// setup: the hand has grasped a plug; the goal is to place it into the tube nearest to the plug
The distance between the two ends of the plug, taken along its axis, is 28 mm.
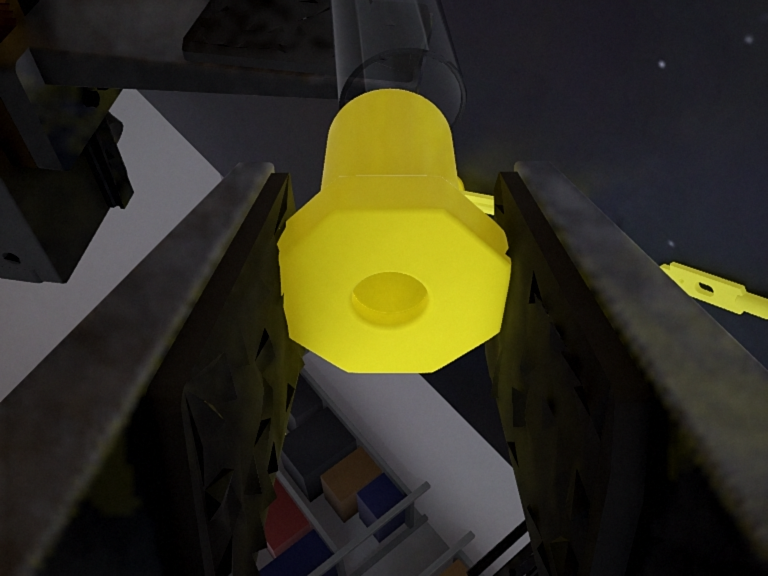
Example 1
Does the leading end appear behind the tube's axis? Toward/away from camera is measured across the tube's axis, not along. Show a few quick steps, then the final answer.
Leading end at (389, 144), tube at (403, 107)
Gap along the axis ≈ 12.9 mm
Pushed straight in, it lands at (380, 84)
Its miss has a component of 26.7 px toward the viewer
Scale that way ≈ 5.81 px/mm
Offset = 26.7 / 5.81 = 4.6 mm
Answer: No
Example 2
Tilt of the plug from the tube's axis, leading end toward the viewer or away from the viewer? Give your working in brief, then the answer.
Leading end at (389, 144)
20 mm back along its center line: (390, 245)
If it were straight, that would be at (408, 261)
The difference has a component of 16.8 px toward the viewer
At about 5.95 px/mm, that's 16.8 / 5.95 = 2.8 mm
Its back end leans asin(2.8 / 20) = 8° that way, so its leading end points away from the viewer
Answer: Away
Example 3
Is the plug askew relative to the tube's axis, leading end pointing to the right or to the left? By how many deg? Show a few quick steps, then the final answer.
Leading end at (389, 144)
20 mm back along its center line: (390, 245)
If it were straight, that would be at (408, 261)
The difference has a component of 15.0 px to the left
At about 9.13 px/mm, that's 15.0 / 9.13 = 1.6 mm
Its back end leans asin(1.6 / 20) = 5° that way, so its leading end points to the right
Answer: Right, 5°
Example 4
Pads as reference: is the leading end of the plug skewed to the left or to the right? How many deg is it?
0°
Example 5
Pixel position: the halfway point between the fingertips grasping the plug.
(393, 268)
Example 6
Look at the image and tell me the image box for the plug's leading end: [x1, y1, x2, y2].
[327, 87, 451, 193]
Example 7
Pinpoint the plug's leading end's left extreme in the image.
(329, 152)
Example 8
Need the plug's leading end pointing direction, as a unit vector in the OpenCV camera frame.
[0.01, -0.70, 0.71]
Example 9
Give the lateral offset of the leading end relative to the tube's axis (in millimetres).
5.3 mm
